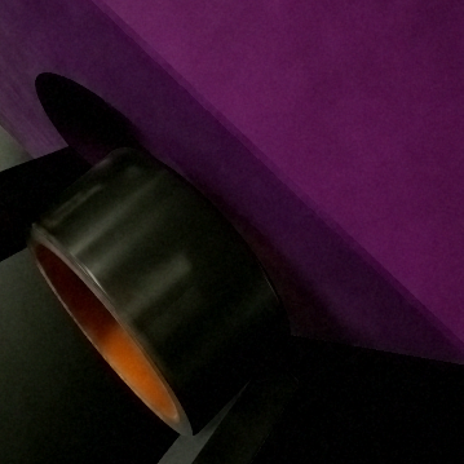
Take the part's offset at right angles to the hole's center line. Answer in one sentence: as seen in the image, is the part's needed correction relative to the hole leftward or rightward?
Its needed correction is leftward.
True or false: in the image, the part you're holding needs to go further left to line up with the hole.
True
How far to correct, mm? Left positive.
19.3 mm
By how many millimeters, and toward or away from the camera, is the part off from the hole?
7.3 mm toward the camera.
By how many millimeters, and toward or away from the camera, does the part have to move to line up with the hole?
7.3 mm away from the camera.
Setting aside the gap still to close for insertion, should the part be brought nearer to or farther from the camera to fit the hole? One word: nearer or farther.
farther
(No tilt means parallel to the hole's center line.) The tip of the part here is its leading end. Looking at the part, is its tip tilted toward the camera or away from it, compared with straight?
away
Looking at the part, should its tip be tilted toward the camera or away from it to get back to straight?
toward
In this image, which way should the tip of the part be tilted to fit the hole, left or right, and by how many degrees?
Left, 7 degrees
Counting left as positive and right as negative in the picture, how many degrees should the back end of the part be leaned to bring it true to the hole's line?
-7°
